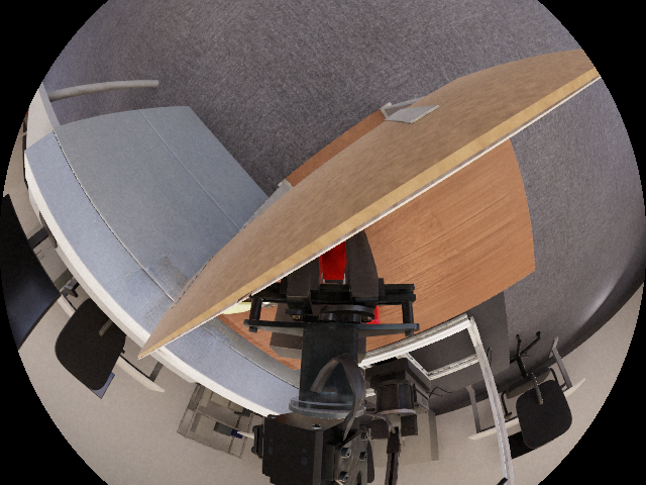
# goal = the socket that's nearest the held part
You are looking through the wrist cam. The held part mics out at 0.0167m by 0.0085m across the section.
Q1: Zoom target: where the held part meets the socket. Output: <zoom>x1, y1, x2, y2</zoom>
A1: <zoom>280, 210, 390, 320</zoom>
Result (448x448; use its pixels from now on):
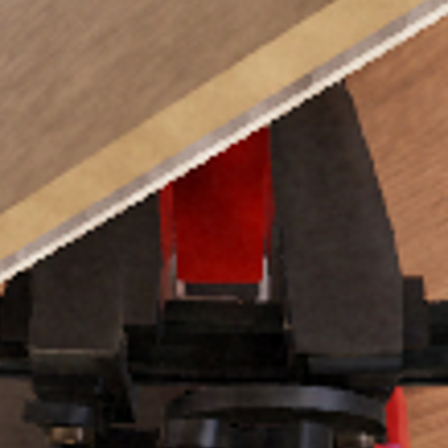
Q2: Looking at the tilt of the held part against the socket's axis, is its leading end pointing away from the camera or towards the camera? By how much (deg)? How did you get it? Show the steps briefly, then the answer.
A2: If it were straight, the held part would be seen about 33° from end-on
It's seen about 36° from end-on
Its rear end leans 36 - 33 = 3° away from the camera, so its leading end points towards the camera
Answer: 3° towards
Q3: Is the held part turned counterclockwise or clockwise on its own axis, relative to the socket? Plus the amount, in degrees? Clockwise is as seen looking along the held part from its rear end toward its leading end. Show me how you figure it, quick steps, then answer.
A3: Across its leading end, its midline runs from [177, 266] to [262, 266]
Matched to the socket, that would run from [178, 264] to [262, 268]
So it's rolled about 3° counterclockwise
Answer: 3° counterclockwise
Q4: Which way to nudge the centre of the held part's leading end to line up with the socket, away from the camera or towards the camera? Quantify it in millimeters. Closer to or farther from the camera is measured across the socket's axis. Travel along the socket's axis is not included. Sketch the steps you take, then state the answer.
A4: Leading end at [220, 266], socket at [219, 278]
Gap along the axis ≈ 11.0 mm
Pushed straight in, it lands at [220, 295]
Its miss has a component of 17.1 px towards the camera
Scale that way ≈ 4.06 px/mm
Offset = 17.1 / 4.06 = 4.2 mm
Answer: 4.2 mm away
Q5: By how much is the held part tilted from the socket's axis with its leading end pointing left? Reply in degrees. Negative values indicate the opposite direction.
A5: 0
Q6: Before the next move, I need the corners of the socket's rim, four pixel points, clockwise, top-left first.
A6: [180, 257], [262, 261], [260, 299], [176, 294]
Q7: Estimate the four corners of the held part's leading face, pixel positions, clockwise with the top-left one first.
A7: [178, 249], [262, 249], [262, 284], [176, 283]
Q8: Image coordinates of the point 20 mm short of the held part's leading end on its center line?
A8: [219, 201]
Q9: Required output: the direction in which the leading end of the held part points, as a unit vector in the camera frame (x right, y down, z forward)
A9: [0.05, 0.70, 0.71]
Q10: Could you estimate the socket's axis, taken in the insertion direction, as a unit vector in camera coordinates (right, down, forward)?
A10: [0.04, 0.66, 0.75]
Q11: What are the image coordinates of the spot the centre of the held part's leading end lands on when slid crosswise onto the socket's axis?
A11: [219, 248]
